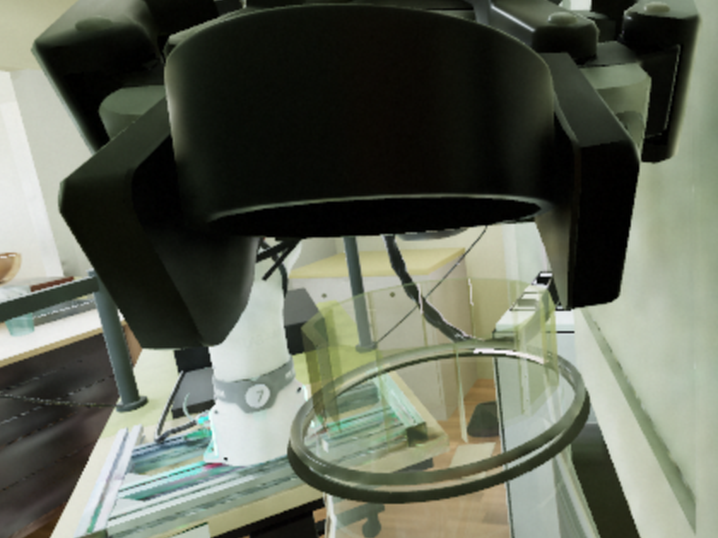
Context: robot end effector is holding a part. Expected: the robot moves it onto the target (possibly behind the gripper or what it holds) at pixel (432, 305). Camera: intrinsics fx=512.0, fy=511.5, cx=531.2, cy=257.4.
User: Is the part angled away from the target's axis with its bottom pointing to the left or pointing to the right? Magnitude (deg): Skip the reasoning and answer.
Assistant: left, 3°

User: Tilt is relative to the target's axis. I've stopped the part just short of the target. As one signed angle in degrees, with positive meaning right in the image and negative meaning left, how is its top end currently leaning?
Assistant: 3°

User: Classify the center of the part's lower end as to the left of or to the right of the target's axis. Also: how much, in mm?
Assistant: left, 4 mm

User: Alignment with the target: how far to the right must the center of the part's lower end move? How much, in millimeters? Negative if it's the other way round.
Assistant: 4

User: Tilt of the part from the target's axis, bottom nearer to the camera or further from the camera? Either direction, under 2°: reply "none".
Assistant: nearer

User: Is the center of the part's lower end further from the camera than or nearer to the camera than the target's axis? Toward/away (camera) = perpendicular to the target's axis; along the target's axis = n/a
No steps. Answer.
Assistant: nearer

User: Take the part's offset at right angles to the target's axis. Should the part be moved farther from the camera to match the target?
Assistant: Yes

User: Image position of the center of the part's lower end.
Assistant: (387, 223)

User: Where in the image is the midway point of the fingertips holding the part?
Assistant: (382, 269)

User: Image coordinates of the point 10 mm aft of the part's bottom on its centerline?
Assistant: (382, 135)

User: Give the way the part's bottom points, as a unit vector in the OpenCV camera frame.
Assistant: [0.07, 1.00, -0.01]

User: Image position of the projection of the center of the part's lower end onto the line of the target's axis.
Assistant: (421, 212)
